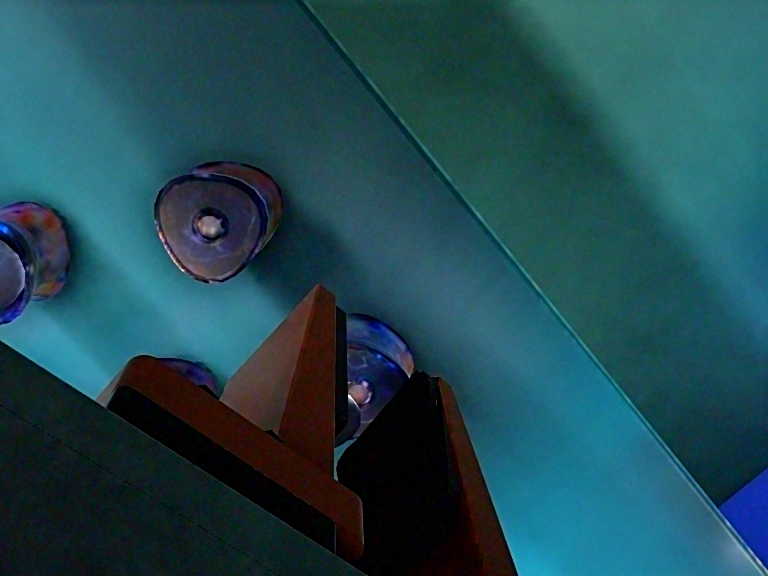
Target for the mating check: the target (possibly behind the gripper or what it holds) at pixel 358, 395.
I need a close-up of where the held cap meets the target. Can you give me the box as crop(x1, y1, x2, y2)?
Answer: crop(140, 200, 480, 540)
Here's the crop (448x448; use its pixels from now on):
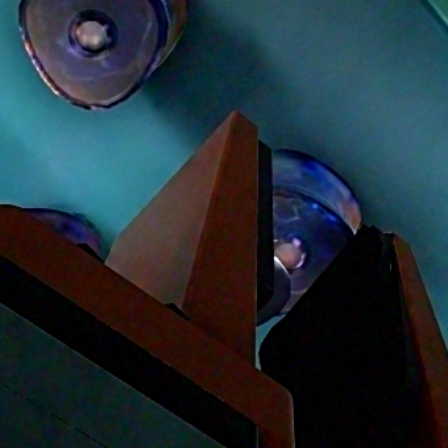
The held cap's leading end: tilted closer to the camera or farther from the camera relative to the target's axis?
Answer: closer
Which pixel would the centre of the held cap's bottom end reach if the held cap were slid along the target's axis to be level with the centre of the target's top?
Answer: (233,244)
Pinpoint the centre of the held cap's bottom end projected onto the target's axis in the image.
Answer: (283,295)
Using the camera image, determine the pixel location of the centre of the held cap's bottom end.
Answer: (224,281)
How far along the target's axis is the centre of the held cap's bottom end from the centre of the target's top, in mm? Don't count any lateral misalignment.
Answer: 13.7 mm
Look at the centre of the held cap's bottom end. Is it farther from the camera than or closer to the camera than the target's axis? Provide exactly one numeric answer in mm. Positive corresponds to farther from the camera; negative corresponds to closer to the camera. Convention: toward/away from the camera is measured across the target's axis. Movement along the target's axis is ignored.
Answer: -0.5
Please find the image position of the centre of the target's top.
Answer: (287,257)
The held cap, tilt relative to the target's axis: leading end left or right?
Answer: right
